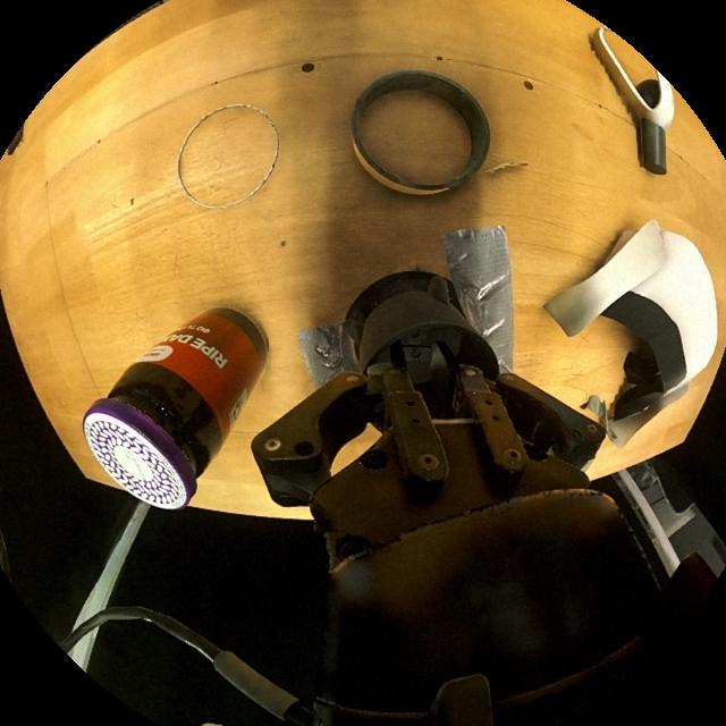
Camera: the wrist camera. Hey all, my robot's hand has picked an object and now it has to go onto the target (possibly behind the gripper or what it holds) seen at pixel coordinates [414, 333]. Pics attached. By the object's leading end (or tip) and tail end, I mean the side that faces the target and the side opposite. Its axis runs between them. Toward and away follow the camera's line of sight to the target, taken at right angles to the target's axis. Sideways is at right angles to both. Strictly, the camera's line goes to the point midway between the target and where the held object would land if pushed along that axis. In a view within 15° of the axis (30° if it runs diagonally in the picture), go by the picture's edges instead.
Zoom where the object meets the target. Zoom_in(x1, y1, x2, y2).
zoom_in(350, 290, 470, 410)
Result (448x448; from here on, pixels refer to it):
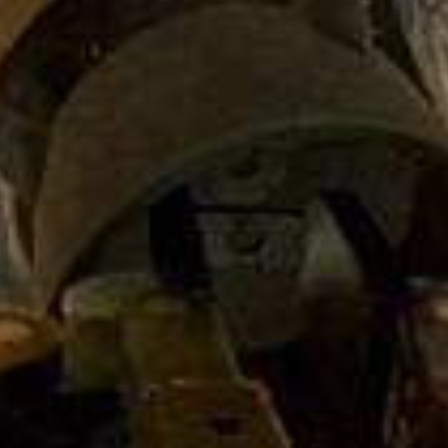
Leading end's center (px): [243, 233]
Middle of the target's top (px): [242, 162]
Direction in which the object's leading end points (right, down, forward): [0.01, -0.48, 0.88]
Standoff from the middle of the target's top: 33.5 mm
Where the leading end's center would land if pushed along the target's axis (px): [214, 157]

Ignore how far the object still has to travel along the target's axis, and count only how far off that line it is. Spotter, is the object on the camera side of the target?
Yes

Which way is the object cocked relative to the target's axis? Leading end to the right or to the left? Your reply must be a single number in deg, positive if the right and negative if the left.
1
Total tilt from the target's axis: 1°
